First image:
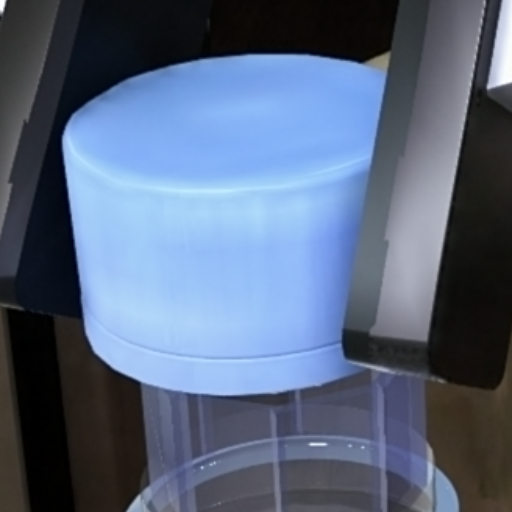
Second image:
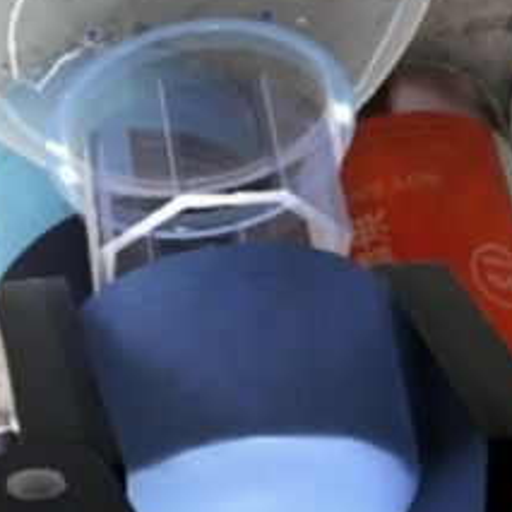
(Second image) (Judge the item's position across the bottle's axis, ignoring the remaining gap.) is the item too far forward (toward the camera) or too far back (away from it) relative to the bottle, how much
too far back, 2 mm
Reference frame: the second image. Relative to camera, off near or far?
Far
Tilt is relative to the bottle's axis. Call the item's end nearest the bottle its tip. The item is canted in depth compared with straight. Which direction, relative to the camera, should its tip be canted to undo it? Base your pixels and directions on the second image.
Away from the camera
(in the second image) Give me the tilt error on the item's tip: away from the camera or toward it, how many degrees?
Toward the camera, 4.8°
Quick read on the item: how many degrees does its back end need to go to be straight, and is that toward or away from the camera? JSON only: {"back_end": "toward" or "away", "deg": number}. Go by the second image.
{"back_end": "toward", "deg": 4.8}
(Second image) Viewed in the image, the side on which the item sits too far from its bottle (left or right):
Left
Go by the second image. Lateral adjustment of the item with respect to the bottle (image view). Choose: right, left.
Right
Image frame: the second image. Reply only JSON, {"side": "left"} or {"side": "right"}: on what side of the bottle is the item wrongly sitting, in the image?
{"side": "left"}
